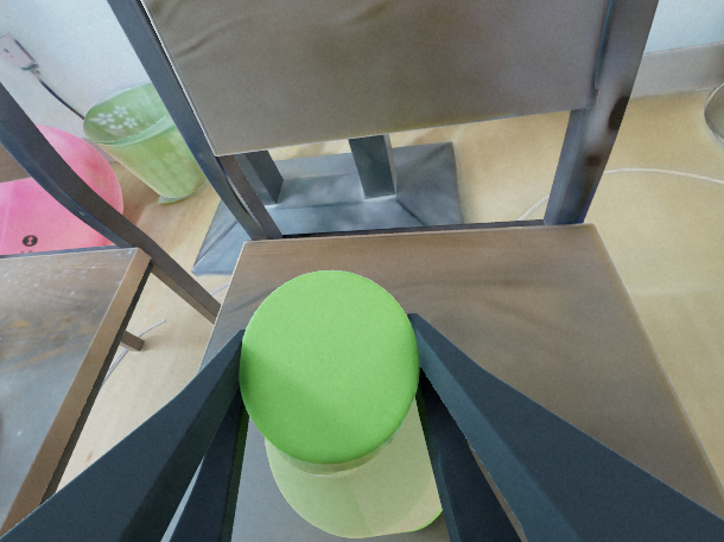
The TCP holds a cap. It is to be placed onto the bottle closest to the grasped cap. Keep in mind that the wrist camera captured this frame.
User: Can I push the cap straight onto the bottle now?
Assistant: No. Swing the cap's rear end 12° to the left, pivoting on its leading end. Shift the cap 4.5 mm to the left and 3.5 mm toward the bottom of the picture. Then guide it straight on.
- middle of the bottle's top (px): (323, 391)
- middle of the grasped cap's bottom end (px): (331, 373)
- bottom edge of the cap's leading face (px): (331, 472)
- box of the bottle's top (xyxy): [262, 326, 388, 475]
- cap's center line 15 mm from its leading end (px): (329, 357)
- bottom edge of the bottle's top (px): (322, 475)
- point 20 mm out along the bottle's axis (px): (303, 374)
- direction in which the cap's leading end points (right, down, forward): [0.05, 0.68, 0.73]
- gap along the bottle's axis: 6.2 mm
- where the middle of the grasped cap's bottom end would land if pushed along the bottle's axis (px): (336, 378)
